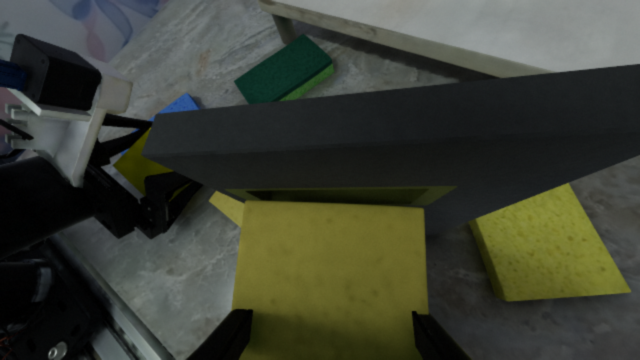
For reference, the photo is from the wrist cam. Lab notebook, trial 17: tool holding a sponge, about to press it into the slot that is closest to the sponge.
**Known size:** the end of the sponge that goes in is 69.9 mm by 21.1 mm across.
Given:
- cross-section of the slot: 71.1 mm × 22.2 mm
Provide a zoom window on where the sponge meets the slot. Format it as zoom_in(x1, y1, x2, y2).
zoom_in(170, 30, 500, 360)
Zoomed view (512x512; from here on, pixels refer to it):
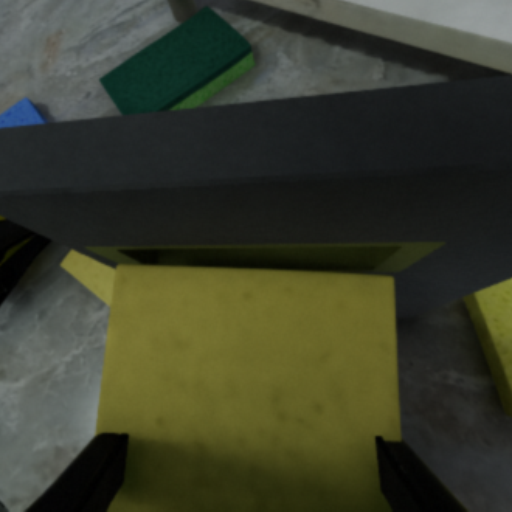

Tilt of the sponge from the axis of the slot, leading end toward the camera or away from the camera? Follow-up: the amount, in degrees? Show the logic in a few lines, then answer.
If it were straight, the sponge would be seen about 77° from end-on
It's seen about 81° from end-on
Its rear end leans 81 - 77 = 4° away from the camera, so its leading end points toward the camera
Answer: Toward, 4 degrees

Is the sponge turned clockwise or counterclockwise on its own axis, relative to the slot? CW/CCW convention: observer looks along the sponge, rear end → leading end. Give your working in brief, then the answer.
Across its leading end, its midline runs from (130, 269) to (376, 278)
Matched to the slot, that would run from (138, 272) to (383, 275)
So it's rolled about 10° clockwise
Answer: Clockwise

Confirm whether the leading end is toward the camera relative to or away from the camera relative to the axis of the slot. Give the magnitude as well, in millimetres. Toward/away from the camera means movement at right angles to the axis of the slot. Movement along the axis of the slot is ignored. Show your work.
Leading end at (251, 273), slot at (252, 260)
Gap along the axis ≈ 3.3 mm
Pushed straight in, it lands at (252, 262)
Its miss has a component of 2.5 px away from the camera
Scale that way ≈ 0.94 px/mm
Offset = 2.5 / 0.94 = 2.7 mm
Answer: Away, 2.7 mm

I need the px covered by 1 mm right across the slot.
3.6

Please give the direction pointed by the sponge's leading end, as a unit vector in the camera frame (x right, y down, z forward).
[0.04, -0.96, 0.27]

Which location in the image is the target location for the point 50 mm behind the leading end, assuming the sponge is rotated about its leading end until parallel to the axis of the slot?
(244, 488)
